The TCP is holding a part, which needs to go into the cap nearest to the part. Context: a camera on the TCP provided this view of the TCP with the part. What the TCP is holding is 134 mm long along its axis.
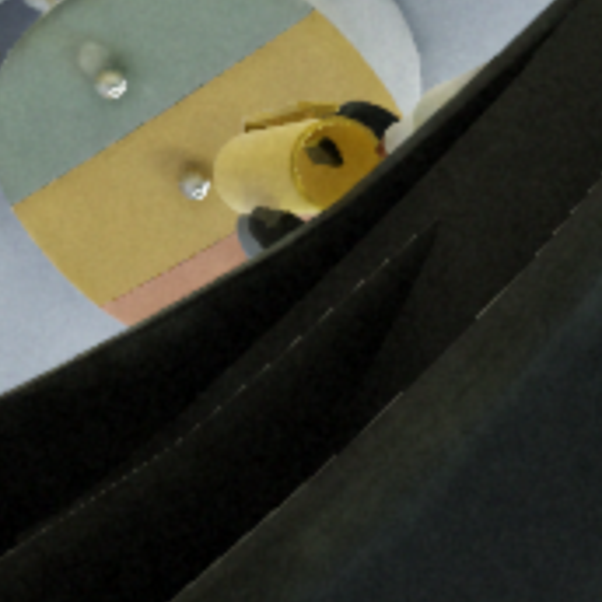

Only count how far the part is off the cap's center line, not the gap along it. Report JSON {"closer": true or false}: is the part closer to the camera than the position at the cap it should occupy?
{"closer": false}
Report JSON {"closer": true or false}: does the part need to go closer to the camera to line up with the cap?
{"closer": true}
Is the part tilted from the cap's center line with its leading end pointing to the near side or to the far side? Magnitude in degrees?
Unclear from this view: probably between 20.0 degrees to the near side and 40.0 degrees to the far side. A closer look or another angle would help.
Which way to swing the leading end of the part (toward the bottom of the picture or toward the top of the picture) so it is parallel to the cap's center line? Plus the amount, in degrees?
Unclear from this view: somewhere between 54.0 degrees up and 6.0 degrees down. A closer look or another angle would help.
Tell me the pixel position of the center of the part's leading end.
x=379, y=151
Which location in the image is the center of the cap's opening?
x=338, y=165
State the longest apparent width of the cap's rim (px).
84 px
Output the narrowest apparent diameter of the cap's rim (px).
82 px
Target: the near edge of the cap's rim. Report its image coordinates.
x=296, y=170
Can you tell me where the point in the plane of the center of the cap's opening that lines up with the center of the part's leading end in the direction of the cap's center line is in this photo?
x=360, y=154
